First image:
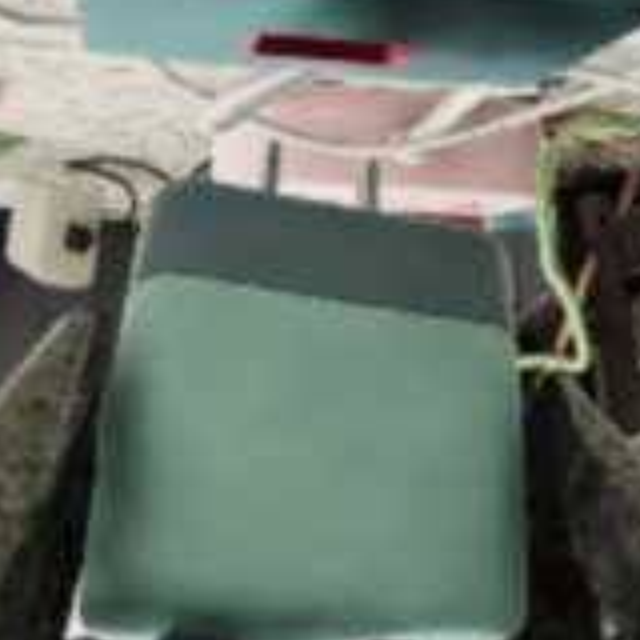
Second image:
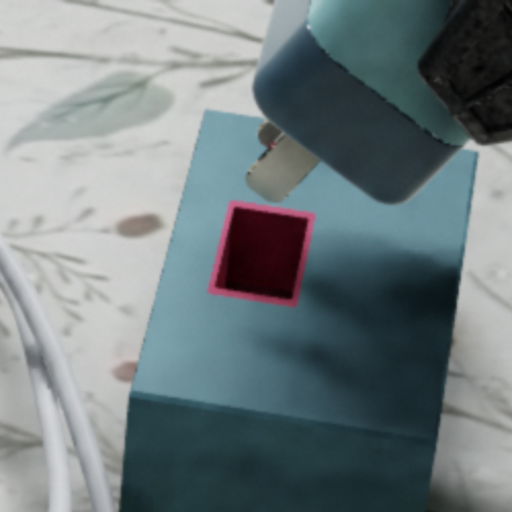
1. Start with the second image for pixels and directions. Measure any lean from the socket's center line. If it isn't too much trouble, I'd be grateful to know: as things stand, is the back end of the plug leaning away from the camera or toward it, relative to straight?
Away

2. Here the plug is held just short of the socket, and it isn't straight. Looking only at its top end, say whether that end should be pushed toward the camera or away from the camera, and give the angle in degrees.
Toward the camera, 4.7°

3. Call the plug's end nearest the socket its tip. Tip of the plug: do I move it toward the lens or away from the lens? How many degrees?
Away from the lens, 4.7°

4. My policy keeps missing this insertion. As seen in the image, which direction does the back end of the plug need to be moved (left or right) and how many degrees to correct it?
Left, 32.0 degrees

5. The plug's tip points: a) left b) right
a

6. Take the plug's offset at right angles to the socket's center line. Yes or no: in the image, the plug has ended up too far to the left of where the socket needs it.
Yes

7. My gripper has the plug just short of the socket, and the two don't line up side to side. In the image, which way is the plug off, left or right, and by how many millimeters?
Left, 1 mm
